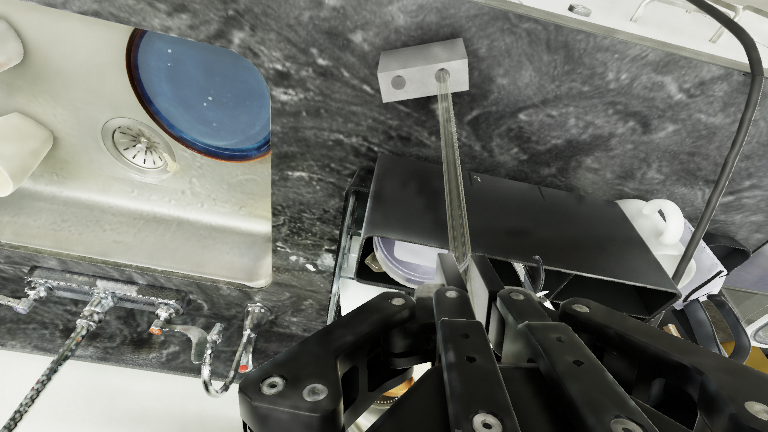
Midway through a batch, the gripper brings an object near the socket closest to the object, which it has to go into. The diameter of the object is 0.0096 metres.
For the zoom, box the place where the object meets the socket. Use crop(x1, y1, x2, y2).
crop(390, 40, 490, 140)
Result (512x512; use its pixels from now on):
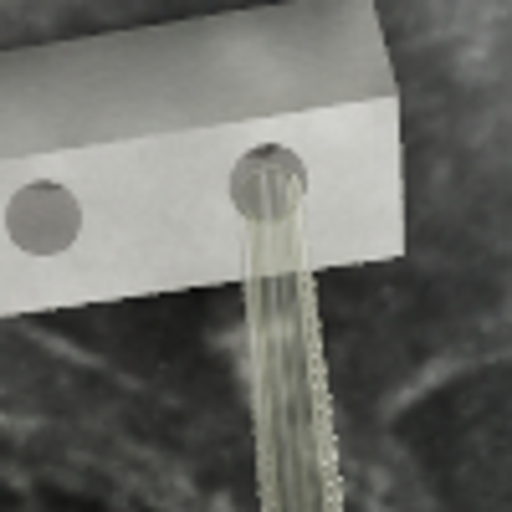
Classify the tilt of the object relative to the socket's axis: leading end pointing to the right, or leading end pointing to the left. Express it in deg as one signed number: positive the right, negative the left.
1
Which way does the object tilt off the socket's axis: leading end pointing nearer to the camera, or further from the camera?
Nearer
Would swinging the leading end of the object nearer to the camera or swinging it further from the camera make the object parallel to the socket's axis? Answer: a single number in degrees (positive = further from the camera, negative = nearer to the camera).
5
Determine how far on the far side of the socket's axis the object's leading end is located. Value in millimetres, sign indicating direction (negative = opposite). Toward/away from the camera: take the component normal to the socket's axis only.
-4.7
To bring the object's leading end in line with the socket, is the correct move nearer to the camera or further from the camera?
Further
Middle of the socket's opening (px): (267, 183)
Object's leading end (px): (269, 195)
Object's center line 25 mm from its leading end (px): (278, 283)
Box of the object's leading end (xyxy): [237, 164, 301, 226]
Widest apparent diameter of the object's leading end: 67 px
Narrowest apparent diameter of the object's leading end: 60 px
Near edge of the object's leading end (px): (265, 165)
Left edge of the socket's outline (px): (228, 191)
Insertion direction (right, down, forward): [0.06, -0.68, 0.73]
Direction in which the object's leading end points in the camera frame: [0.06, -0.74, 0.67]
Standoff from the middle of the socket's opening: 15.9 mm
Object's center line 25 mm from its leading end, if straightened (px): (278, 269)
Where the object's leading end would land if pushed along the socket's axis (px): (264, 154)
